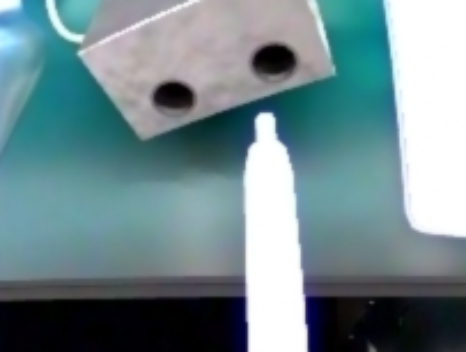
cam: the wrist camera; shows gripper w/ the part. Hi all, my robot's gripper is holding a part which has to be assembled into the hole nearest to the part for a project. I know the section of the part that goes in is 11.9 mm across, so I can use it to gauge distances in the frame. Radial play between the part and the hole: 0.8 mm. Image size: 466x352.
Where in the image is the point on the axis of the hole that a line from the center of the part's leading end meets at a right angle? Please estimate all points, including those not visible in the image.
[279, 117]
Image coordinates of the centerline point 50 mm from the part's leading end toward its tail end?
[273, 267]
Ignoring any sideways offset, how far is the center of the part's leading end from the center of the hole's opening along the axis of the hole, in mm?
29.2 mm
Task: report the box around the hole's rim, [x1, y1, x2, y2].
[252, 44, 296, 80]
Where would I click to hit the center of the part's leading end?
[265, 119]
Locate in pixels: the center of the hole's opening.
[274, 62]
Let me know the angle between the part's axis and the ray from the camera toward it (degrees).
40°
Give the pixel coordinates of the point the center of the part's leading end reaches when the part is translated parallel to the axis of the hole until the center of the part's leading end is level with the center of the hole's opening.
[261, 65]
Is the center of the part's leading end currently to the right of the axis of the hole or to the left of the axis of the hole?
Left
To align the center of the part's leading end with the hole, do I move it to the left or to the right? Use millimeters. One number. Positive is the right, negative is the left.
+4.1
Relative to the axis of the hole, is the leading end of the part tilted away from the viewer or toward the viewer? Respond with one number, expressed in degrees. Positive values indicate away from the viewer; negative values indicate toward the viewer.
-2
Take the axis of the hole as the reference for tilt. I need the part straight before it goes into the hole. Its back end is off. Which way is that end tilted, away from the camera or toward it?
Away from the camera.
